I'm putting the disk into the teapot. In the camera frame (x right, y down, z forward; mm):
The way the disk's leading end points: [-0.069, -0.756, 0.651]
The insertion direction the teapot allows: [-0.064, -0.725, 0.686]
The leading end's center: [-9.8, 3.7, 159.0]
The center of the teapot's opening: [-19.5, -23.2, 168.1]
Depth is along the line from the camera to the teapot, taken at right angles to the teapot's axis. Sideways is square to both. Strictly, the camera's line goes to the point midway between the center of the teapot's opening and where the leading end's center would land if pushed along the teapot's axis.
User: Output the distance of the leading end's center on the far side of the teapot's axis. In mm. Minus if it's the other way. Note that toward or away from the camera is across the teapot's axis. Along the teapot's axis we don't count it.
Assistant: 11.4

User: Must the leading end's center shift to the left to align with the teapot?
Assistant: yes

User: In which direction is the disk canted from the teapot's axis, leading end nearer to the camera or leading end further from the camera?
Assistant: nearer
